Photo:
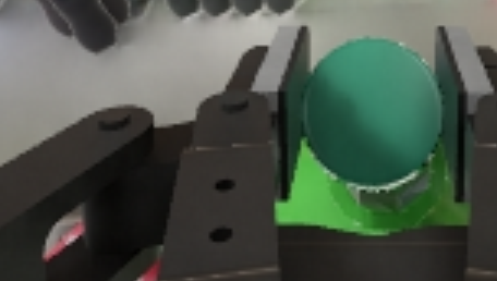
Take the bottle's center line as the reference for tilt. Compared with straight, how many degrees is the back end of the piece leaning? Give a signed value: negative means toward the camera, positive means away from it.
-17°
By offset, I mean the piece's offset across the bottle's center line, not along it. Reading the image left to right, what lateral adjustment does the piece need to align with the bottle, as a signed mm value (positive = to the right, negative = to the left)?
+3.3 mm
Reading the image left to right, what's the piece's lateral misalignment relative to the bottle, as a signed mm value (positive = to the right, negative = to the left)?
-3.3 mm
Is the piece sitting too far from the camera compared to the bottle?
No
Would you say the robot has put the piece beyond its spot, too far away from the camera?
No
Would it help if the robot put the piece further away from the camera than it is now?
Yes
